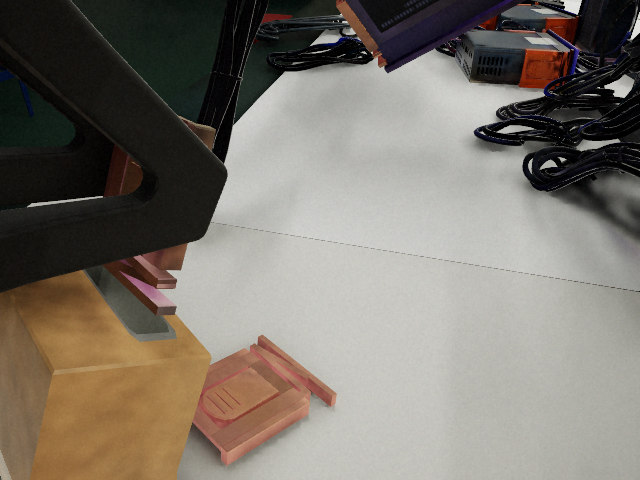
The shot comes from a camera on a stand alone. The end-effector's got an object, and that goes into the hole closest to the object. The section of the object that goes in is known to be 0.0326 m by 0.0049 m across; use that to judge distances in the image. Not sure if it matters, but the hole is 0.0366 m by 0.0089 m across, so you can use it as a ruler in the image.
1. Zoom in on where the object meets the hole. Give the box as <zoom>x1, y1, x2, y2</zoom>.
<zoom>0, 190, 280, 470</zoom>
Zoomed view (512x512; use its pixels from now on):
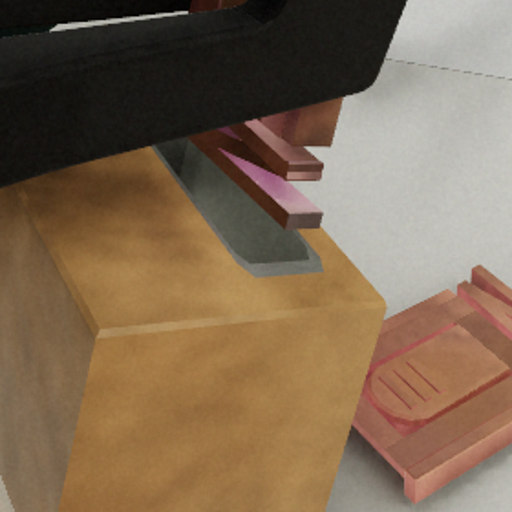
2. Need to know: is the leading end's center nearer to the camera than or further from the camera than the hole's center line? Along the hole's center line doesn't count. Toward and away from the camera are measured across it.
nearer
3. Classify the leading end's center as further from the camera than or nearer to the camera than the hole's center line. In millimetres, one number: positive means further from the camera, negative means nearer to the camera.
-11.1
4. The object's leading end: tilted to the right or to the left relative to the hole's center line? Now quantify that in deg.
right, 1°
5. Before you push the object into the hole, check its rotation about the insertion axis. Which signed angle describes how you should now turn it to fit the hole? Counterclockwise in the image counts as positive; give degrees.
-2°
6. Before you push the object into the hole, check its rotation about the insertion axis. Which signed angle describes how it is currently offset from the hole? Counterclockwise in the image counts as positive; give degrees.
+2°
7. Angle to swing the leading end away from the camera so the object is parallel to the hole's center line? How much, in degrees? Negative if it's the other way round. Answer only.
5
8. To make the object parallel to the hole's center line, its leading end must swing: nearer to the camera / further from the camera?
further
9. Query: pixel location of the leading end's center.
(233, 166)
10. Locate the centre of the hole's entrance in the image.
(219, 183)
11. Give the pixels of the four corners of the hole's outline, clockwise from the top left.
(134, 117), (199, 118), (316, 259), (243, 264)
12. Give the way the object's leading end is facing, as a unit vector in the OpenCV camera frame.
[-0.28, 0.93, 0.22]
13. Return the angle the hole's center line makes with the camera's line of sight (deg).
64°
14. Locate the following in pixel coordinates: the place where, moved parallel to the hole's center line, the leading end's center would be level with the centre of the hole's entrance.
(218, 228)
